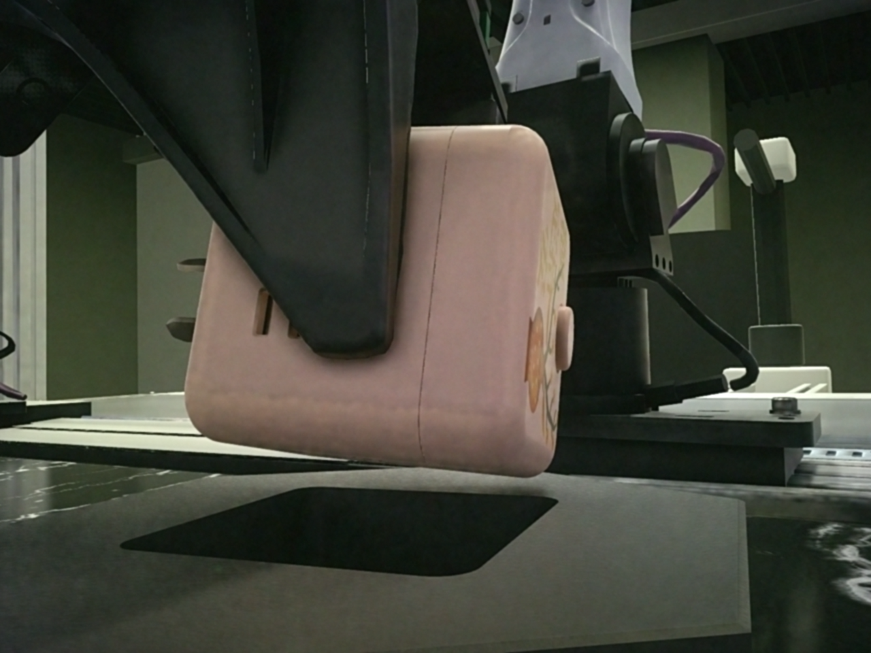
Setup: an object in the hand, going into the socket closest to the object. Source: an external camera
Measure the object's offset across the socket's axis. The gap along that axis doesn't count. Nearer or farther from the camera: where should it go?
nearer
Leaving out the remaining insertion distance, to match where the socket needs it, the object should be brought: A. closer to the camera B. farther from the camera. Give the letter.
A
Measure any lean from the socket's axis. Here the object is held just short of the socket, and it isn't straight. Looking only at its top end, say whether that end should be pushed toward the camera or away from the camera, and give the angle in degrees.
Toward the camera, 8.5°
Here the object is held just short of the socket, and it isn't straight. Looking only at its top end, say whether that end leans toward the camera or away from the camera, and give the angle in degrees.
Away from the camera, 8.5°
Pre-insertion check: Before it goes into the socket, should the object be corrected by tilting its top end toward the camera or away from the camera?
Its top end should be tilted 8.5° toward the camera.
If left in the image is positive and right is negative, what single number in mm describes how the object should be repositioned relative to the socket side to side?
+4.3 mm
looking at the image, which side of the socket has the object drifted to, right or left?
right
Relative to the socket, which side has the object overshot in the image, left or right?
Right
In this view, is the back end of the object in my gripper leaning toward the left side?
No
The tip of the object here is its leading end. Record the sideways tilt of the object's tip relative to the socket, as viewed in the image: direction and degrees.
Left, 8.2°
